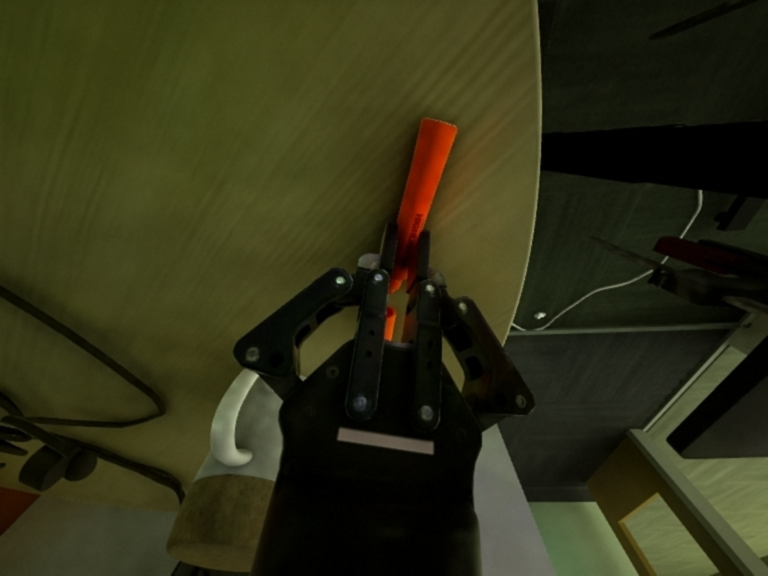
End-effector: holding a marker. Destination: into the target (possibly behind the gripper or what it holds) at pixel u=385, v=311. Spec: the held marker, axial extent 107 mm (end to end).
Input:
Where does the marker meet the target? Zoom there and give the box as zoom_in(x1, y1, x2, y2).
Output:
zoom_in(340, 230, 440, 330)
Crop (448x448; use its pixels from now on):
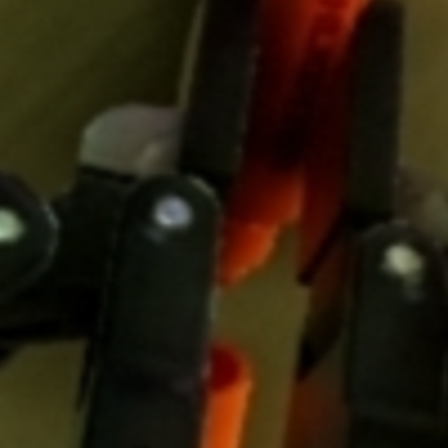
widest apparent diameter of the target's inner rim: 71 px
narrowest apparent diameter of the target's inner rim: 43 px
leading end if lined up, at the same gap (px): [215, 296]
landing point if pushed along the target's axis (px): [207, 361]
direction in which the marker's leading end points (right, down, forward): [-0.23, 0.81, 0.53]
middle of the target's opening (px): [205, 366]
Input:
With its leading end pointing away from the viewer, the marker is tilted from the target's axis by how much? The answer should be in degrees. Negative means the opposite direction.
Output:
1
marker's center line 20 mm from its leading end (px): [249, 188]
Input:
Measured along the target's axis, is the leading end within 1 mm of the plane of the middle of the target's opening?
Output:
no
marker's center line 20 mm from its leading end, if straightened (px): [234, 183]
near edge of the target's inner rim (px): [201, 388]
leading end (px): [218, 291]
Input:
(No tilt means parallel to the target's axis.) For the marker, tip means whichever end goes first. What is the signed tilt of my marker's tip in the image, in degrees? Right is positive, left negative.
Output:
-7°
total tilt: 7°
